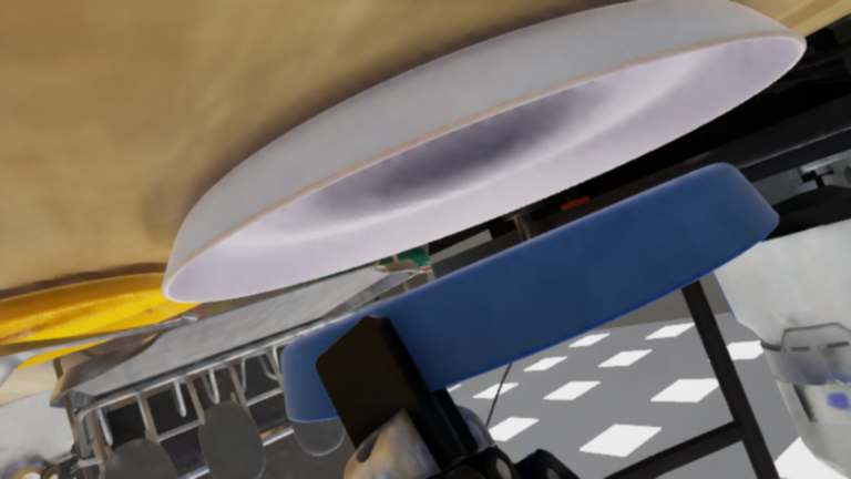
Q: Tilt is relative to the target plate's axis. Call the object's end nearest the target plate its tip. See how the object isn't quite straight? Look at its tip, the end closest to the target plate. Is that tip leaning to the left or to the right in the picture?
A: Left
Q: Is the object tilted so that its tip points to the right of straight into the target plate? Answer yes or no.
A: no
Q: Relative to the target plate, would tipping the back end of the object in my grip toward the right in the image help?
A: No
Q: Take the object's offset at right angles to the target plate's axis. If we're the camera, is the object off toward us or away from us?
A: toward us
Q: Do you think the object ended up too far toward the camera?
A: Yes
